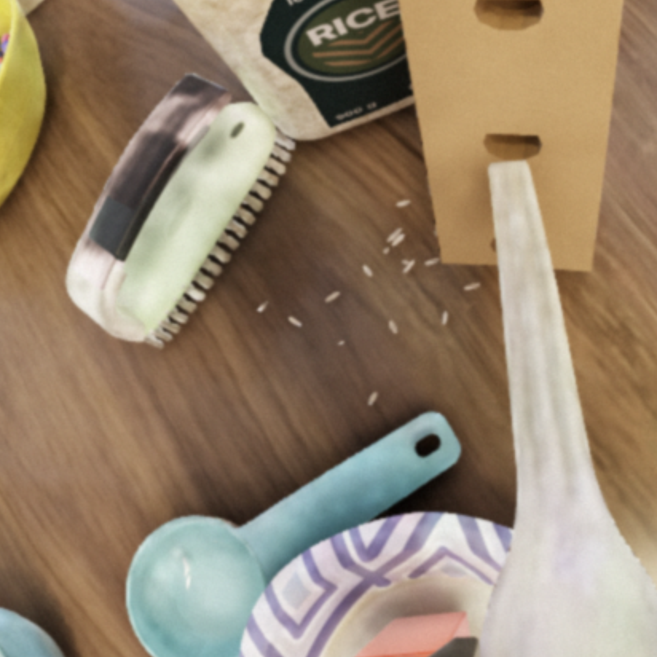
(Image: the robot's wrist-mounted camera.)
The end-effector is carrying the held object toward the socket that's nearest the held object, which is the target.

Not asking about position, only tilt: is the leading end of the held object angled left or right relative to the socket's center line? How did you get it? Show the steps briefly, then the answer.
Leading end at (508, 166)
50 mm back along its center line: (533, 316)
If it were straight, that would be at (486, 316)
The difference has a component of 46.7 px right
At about 4.75 px/mm, that's 46.7 / 4.75 = 9.8 mm
Its back end leans asin(9.8 / 50) = 11° that way, so its leading end points left
Answer: Left
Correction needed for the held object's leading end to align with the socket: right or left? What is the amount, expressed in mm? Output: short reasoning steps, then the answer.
Leading end at (508, 166), socket at (512, 147)
Gap along the axis ≈ 7.9 mm
Pushed straight in, it lands at (511, 147)
Its miss has a component of 1.5 px left
Scale that way ≈ 3.87 px/mm
Offset = 1.5 / 3.87 = 0.4 mm
Answer: Right, 0.4 mm
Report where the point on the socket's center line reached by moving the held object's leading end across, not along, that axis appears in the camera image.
(509, 165)
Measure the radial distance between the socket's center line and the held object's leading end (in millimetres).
0.5 mm
